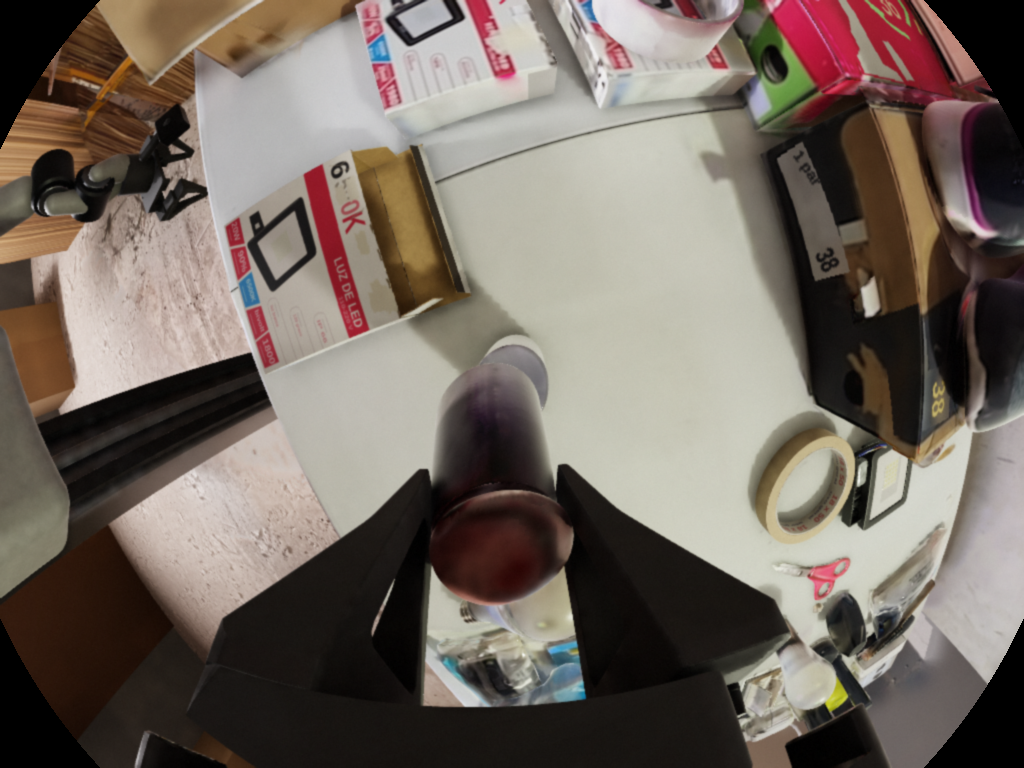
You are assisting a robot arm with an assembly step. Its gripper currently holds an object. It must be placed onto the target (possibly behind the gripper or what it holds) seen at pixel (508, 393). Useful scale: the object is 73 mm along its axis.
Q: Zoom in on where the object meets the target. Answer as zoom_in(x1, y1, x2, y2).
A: zoom_in(340, 260, 740, 660)
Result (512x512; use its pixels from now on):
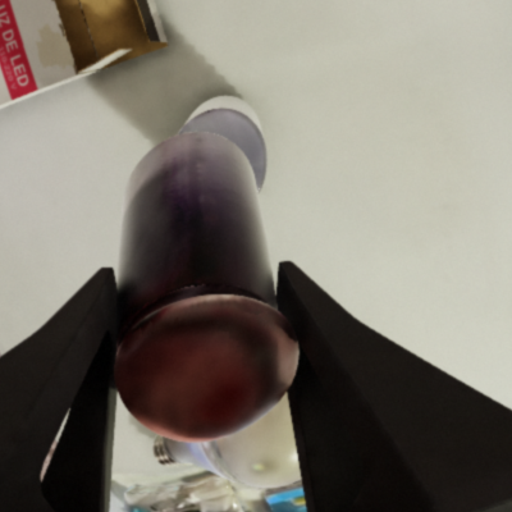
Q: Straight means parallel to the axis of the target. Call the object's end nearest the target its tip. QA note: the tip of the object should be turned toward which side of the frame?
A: Right
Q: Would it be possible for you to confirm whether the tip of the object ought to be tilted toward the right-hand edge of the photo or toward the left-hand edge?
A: It ought to be tilted toward the right-hand edge.
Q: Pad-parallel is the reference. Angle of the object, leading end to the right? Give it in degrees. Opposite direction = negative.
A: -2
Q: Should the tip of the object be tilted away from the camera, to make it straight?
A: Yes
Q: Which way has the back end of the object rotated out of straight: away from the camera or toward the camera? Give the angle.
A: Away from the camera, 12°
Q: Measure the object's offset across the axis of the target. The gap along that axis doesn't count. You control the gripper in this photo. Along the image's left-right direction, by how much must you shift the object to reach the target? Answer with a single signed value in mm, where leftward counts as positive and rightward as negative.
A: -5.9 mm
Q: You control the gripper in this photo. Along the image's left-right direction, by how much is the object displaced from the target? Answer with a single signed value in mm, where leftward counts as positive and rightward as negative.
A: +5.9 mm
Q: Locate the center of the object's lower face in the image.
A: (188, 204)
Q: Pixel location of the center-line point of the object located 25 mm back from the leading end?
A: (191, 256)
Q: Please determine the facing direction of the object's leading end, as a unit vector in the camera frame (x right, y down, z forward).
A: [-0.08, -0.47, 0.88]
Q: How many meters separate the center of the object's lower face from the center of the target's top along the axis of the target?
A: 0.0426 m
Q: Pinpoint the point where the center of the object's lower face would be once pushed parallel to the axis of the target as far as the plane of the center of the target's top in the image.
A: (200, 168)
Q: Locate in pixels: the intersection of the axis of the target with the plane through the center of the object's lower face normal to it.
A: (208, 206)
